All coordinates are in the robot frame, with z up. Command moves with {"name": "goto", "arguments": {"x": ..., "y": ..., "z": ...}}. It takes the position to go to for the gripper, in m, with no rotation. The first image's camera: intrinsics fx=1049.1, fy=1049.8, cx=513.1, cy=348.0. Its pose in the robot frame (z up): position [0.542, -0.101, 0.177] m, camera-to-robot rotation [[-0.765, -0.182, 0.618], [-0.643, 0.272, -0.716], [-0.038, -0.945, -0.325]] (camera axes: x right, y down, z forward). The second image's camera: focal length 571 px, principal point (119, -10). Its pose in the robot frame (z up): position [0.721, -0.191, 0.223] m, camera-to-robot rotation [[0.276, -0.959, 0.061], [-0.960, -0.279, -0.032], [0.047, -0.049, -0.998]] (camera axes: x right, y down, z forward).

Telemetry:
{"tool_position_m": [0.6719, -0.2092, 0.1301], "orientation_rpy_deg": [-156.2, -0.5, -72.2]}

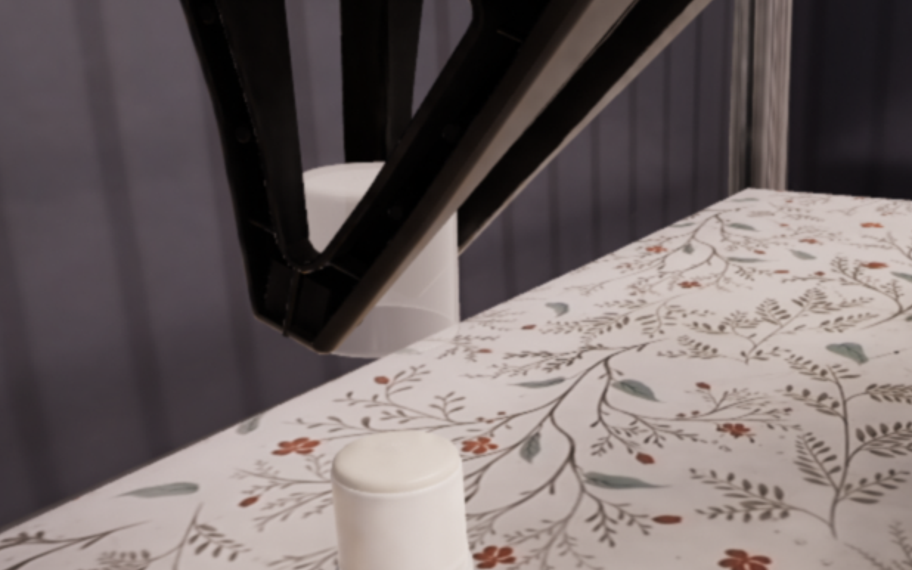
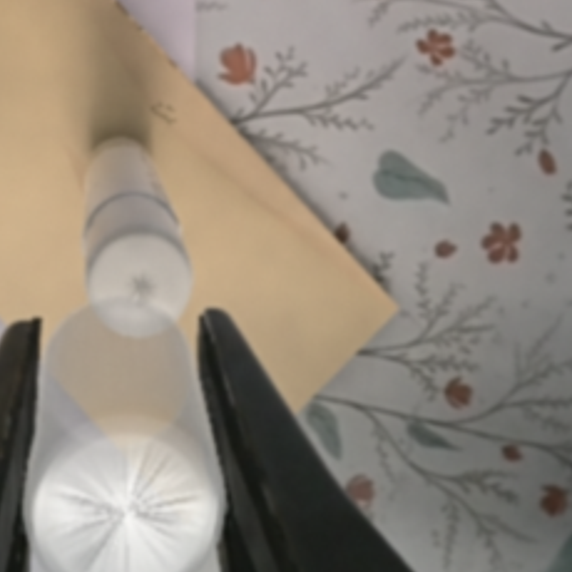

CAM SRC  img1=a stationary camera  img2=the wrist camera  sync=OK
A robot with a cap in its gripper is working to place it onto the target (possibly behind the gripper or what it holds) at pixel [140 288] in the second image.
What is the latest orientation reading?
[-156.2, -0.5, -72.2]
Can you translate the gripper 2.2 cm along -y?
{"name": "goto", "arguments": {"x": 0.6719, "y": -0.2312, "z": 0.1301}}
